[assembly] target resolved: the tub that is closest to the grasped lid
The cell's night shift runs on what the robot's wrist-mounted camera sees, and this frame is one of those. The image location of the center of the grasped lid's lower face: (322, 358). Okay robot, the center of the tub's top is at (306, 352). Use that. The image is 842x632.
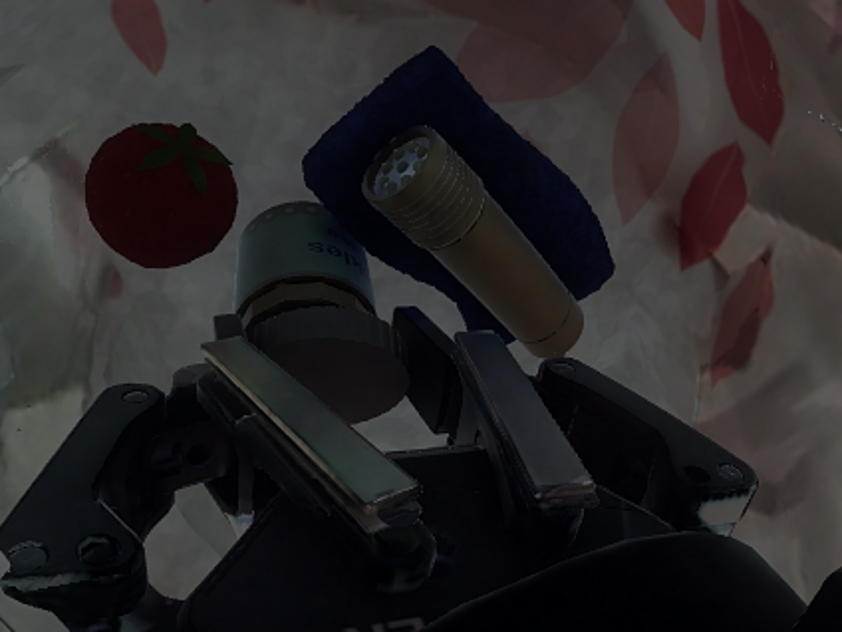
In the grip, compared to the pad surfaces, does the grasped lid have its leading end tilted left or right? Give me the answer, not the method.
Right
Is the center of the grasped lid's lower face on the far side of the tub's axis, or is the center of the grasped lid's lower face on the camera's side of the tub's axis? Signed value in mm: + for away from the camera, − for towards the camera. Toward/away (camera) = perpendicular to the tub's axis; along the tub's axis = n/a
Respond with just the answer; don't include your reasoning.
-6.2
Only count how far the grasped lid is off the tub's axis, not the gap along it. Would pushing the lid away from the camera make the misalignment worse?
No
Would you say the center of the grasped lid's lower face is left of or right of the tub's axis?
Right
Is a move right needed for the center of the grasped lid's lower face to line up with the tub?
No
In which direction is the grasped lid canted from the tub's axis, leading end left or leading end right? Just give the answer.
Right
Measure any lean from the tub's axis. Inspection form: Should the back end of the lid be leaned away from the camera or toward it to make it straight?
The back end should be leaned 10° toward the camera.
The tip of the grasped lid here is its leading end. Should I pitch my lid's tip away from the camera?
Yes.
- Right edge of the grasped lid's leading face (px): (406, 356)
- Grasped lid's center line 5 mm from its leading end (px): (322, 373)
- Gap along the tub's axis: 9.1 mm
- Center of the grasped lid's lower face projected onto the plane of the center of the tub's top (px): (320, 336)
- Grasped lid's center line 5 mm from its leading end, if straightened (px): (323, 371)
